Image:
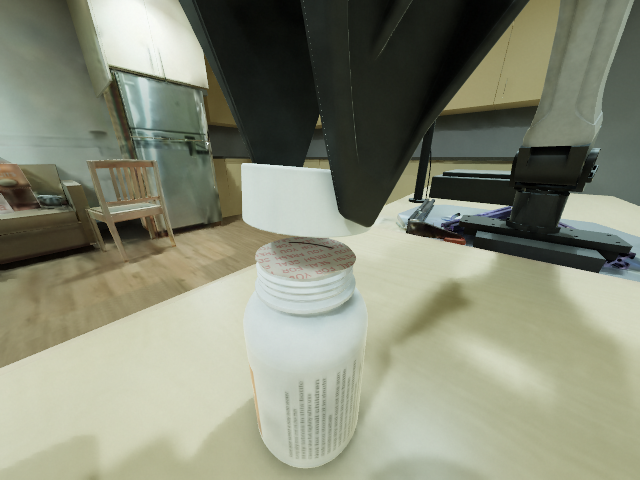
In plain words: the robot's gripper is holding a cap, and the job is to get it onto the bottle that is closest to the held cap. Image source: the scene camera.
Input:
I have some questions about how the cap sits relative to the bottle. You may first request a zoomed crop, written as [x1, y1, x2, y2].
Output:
[190, 140, 420, 370]
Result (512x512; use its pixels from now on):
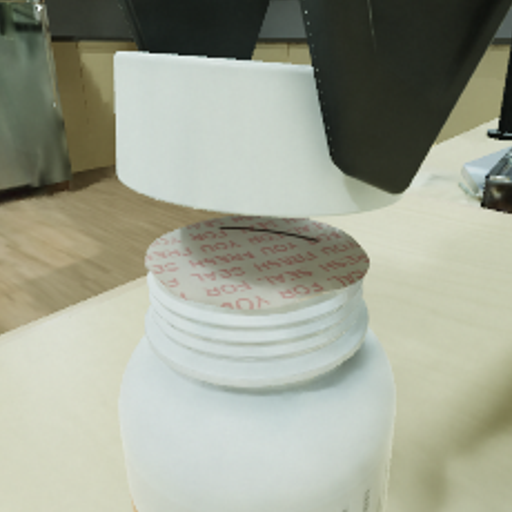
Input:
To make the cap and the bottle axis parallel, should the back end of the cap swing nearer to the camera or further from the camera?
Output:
Nearer
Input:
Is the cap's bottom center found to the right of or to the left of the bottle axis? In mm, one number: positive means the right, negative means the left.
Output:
2
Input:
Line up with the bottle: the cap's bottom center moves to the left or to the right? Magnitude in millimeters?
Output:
2 mm left
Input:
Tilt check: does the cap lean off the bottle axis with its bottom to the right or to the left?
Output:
Left
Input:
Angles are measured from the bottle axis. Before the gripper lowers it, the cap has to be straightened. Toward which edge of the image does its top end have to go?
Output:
Left
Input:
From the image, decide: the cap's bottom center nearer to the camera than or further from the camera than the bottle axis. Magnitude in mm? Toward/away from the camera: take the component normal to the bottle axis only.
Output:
0 mm
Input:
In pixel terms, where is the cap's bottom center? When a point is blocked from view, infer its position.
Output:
[264, 175]
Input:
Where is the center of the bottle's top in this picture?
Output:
[255, 250]
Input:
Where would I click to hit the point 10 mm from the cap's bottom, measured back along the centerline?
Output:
[268, 111]
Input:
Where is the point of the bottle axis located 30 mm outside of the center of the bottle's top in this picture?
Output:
[251, 62]
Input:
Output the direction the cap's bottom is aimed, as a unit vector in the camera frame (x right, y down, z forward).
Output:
[-0.08, 0.95, 0.31]
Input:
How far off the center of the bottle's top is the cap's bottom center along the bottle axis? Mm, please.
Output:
13 mm
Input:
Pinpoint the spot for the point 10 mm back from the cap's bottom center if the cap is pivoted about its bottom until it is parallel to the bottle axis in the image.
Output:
[263, 111]
